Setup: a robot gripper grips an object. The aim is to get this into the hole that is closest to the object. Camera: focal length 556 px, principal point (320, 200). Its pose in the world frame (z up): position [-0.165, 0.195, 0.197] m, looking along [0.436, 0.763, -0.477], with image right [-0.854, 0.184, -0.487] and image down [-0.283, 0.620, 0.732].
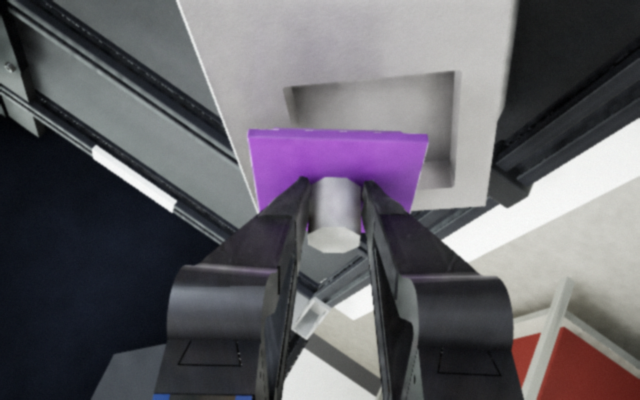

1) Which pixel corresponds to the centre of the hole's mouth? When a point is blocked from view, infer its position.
(376, 141)
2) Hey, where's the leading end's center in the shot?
(335, 167)
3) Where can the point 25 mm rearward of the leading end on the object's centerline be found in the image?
(334, 232)
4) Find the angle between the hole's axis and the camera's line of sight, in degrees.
45°
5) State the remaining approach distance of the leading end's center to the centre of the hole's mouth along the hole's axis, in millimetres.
16.2 mm
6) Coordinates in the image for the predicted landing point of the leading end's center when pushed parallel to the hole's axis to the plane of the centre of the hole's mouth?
(336, 132)
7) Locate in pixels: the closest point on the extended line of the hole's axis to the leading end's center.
(377, 176)
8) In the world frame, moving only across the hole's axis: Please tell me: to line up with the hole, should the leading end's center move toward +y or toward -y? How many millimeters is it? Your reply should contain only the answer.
+y, 6.6 mm
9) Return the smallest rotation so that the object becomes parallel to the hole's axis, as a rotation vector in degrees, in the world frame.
[4, -1, 2]
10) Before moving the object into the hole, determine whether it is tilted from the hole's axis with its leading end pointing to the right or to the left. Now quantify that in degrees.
right, 1°
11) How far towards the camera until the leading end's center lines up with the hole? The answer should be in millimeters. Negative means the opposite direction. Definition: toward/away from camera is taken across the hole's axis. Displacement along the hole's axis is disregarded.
-5.0
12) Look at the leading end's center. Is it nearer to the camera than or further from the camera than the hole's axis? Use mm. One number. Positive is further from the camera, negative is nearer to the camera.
-5.0
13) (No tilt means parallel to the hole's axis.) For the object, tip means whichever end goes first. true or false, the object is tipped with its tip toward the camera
true
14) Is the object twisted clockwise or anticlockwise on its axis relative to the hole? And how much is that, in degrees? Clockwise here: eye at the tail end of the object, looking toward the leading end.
clockwise, 9°
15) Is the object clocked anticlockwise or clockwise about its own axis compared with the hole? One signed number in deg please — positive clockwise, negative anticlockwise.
9
